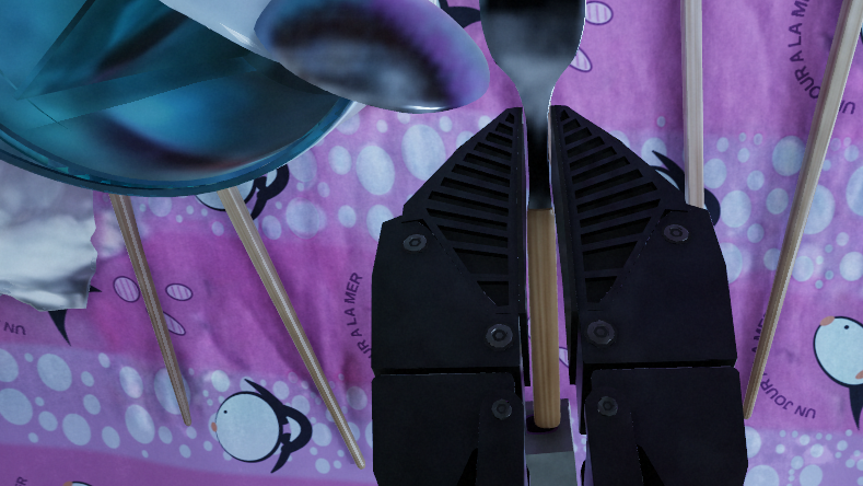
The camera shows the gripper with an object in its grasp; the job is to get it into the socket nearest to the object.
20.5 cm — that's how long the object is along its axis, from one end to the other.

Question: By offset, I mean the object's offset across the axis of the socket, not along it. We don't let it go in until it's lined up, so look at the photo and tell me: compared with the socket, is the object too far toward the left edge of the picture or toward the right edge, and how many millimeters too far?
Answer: Toward the right edge, 3 mm
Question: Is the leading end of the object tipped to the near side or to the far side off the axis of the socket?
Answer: Far side
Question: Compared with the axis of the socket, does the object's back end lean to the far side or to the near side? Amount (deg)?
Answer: Near side, 6°
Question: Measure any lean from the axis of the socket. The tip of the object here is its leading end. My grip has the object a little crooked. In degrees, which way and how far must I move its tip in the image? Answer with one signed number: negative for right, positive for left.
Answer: -3°
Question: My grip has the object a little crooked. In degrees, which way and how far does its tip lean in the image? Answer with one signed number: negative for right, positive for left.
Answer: 3°
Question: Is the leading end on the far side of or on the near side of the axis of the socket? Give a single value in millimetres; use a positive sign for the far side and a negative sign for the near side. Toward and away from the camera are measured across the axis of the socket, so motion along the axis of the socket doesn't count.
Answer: 0
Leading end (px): (547, 422)
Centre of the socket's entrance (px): (540, 423)
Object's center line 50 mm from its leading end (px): (544, 337)
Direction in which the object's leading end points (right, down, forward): [0.06, 0.84, 0.54]
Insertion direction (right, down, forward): [0.12, 0.89, 0.44]
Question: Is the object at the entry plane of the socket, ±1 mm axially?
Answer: Yes
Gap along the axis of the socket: 1 mm
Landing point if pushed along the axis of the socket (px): (547, 423)
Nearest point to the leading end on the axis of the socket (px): (540, 422)
